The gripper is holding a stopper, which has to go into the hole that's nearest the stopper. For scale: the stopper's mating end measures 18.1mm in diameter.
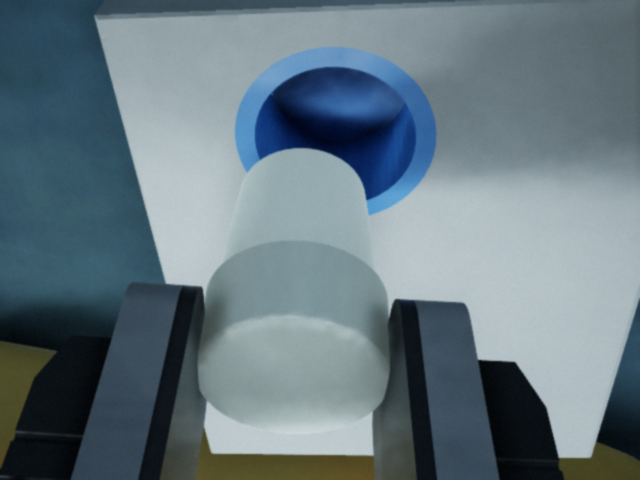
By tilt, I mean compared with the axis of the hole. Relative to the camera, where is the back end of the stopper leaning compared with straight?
Away from the camera
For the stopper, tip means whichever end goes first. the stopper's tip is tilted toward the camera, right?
yes
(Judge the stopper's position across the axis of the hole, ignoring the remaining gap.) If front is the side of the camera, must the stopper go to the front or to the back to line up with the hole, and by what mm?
To the front, 3.0 mm.
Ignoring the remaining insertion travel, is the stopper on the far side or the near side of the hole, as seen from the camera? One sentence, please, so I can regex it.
It is on the far side.
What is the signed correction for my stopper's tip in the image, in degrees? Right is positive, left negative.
2°
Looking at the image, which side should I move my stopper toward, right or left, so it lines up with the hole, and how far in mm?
Right, 3.6 mm
